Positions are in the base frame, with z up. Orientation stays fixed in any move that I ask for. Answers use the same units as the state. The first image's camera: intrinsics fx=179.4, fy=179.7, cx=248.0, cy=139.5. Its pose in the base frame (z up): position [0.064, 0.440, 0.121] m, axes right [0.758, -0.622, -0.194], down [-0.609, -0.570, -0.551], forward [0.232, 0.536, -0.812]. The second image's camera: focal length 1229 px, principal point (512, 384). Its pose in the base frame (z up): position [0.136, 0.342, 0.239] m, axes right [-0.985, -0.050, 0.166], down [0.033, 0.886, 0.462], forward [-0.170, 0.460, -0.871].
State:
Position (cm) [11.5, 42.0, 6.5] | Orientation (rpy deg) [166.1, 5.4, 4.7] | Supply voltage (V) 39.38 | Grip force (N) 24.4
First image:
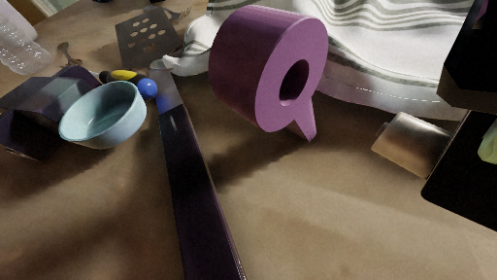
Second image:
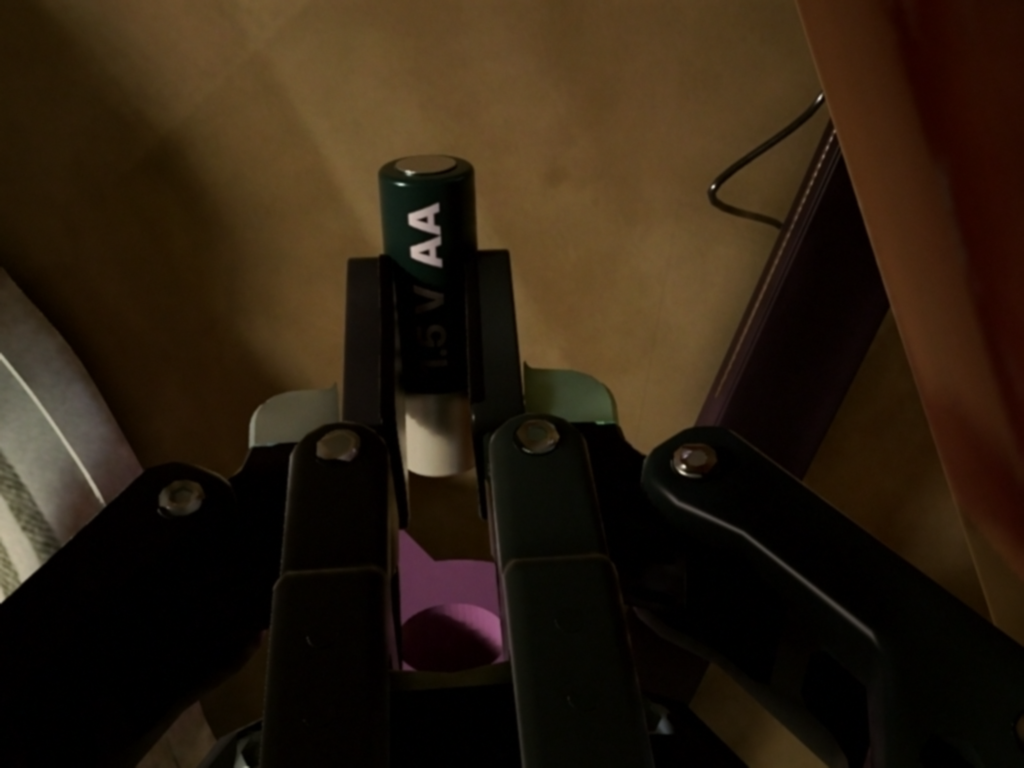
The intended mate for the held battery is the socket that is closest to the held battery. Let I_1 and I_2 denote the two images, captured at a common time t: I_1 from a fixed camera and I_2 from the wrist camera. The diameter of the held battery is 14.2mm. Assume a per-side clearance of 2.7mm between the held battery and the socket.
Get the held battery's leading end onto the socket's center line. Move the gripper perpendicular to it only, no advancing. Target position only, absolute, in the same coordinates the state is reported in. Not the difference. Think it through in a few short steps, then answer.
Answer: Now at [11.5, 42.0, 6.5]
Move by [0.0, 0.0, 0.2]
x: 11.5 + 0.0 = 11.5
y: 42.0 + 0.0 = 42.0
z: 6.5 + 0.2 = 6.7
Answer: [11.5, 42.0, 6.7]
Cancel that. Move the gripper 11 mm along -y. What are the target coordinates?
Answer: [11.5, 40.9, 6.5]
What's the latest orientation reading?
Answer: [166.1, 5.4, 4.7]
